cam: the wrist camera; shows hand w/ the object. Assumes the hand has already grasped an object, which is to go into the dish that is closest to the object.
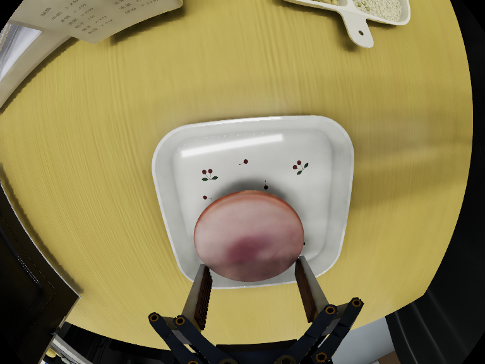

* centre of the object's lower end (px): (249, 241)
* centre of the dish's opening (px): (259, 221)
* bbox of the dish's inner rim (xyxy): [148, 119, 352, 287]
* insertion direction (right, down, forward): [-0.01, -0.32, 0.95]
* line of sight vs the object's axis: 36°
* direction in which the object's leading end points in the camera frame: [0.00, -0.32, 0.95]
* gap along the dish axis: 5.3 mm
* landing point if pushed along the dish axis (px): (249, 237)
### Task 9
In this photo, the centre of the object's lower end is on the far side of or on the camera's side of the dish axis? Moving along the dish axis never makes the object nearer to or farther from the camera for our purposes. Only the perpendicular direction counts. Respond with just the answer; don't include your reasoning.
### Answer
far side
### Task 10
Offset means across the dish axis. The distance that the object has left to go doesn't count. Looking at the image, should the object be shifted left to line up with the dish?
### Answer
No
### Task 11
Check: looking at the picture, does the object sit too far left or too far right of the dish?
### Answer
Too far left
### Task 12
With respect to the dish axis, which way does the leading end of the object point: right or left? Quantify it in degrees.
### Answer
1° right
